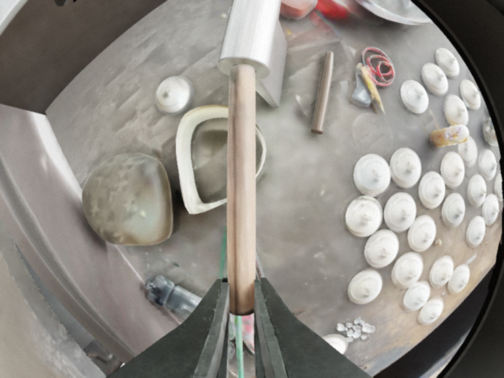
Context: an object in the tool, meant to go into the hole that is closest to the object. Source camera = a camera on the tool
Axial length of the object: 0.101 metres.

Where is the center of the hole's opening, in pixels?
(243, 69)
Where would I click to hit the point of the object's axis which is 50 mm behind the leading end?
(241, 186)
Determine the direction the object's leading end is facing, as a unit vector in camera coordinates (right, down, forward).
[0.00, -1.00, 0.05]
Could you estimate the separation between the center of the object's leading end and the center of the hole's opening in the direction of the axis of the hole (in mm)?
4 mm
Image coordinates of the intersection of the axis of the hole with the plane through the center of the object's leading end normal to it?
(242, 77)
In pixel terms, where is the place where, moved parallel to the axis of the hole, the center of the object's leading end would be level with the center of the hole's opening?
(243, 62)
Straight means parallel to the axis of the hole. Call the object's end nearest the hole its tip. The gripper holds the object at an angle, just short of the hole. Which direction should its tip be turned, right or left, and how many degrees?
Right, 8 degrees
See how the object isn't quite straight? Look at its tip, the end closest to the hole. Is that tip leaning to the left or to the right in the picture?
Left
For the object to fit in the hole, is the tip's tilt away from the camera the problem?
Yes
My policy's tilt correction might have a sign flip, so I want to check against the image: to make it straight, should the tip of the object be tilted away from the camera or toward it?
The tip should be tilted toward the camera.
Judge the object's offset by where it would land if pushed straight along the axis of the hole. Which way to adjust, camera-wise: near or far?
Far.
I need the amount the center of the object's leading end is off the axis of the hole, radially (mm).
8 mm
